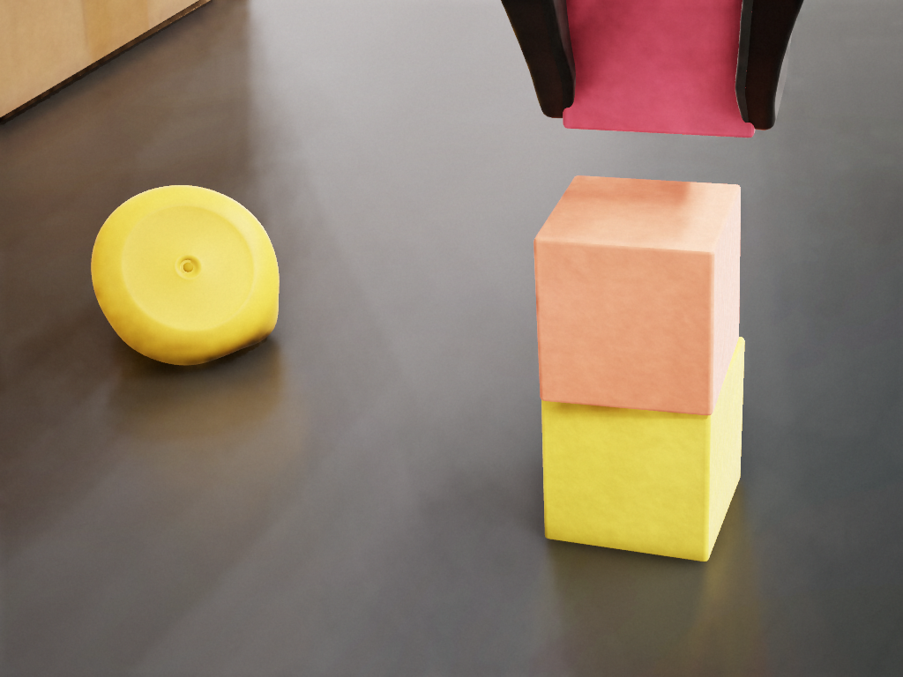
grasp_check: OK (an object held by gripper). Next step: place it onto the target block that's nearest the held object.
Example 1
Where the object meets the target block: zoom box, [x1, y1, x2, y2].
[453, 0, 903, 450]
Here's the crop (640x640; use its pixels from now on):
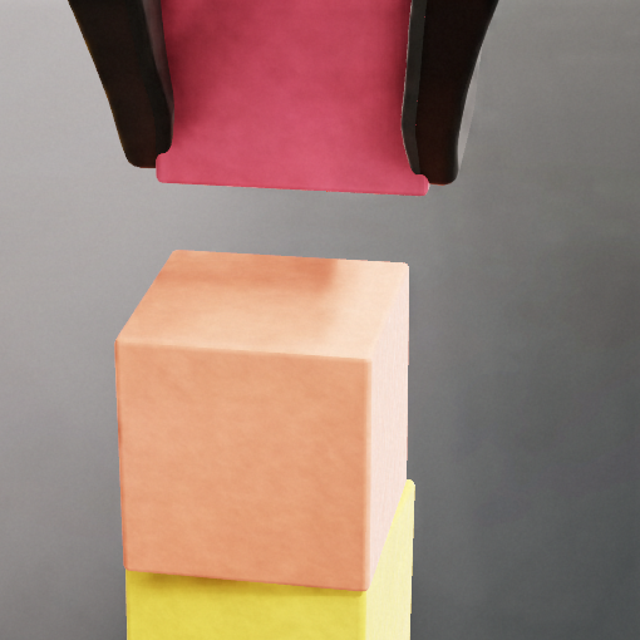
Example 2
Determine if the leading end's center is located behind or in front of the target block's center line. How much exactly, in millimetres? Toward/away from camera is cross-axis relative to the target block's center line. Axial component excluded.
Behind, 11 mm
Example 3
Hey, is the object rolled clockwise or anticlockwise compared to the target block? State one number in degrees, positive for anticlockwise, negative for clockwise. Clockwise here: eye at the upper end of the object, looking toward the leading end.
3
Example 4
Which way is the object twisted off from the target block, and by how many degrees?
Counterclockwise, 3°
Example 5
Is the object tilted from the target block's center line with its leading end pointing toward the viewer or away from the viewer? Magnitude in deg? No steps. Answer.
Away, 1 degree
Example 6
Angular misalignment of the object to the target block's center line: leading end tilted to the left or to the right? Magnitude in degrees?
Left, 1 degree
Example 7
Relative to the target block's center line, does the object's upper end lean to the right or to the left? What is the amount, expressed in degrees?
Right, 1 degree
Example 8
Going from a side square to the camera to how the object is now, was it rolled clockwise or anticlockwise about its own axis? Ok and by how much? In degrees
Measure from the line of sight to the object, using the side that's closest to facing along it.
Clockwise, 7 degrees
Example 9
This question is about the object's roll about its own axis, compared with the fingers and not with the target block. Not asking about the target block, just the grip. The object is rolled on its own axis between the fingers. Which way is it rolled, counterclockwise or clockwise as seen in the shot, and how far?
Counterclockwise, 2°
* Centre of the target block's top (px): (265, 299)
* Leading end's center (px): (305, 146)
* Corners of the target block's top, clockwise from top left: (171, 246), (412, 260), (372, 358), (110, 340)
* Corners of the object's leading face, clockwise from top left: (195, 100), (448, 111), (427, 198), (153, 185)
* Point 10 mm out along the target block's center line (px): (265, 230)
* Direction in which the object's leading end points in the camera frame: [0.04, 0.88, 0.46]
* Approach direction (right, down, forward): [0.05, 0.90, 0.44]
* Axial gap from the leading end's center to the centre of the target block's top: 18 mm
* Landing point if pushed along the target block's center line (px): (304, 269)
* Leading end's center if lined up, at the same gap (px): (265, 173)
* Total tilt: 2 degrees
